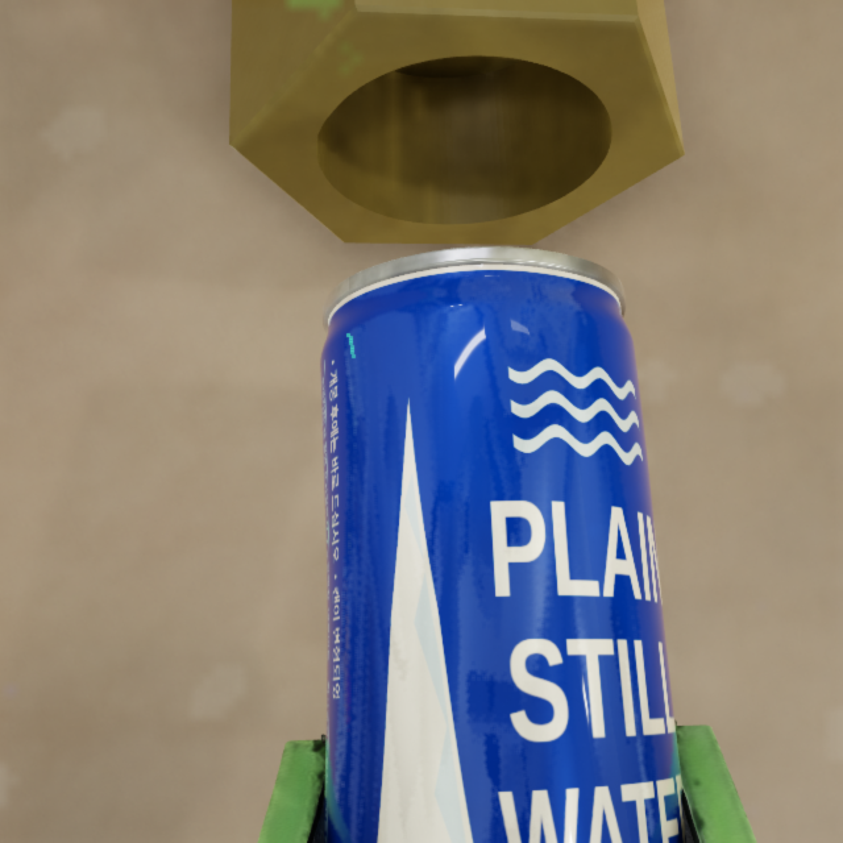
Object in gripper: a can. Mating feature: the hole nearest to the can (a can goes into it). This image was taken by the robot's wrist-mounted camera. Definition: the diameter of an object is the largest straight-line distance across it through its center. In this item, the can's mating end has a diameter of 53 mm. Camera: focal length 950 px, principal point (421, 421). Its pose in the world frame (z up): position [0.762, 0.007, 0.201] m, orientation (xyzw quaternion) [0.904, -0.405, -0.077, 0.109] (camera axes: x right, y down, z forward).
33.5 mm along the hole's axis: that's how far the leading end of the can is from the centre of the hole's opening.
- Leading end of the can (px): (472, 310)
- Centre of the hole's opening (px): (463, 152)
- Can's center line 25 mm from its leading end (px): (480, 450)
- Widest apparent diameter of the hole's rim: 297 px
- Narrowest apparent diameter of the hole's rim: 166 px
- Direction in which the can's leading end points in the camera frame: [-0.03, -0.96, 0.29]
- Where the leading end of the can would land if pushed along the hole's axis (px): (462, 141)
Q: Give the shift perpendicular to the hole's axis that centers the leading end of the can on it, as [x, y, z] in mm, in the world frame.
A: [-1.4, -1.5, -3.2]
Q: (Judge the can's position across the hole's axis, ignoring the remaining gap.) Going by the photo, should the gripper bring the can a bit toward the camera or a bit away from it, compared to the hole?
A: A bit away from the camera, 3.8 mm.
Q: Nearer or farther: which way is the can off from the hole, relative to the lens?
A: Nearer
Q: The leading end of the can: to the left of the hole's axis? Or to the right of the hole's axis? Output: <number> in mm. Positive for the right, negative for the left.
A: -0.1
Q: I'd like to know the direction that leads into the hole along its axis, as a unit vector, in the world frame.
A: [0.59, 0.61, -0.52]
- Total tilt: 1°
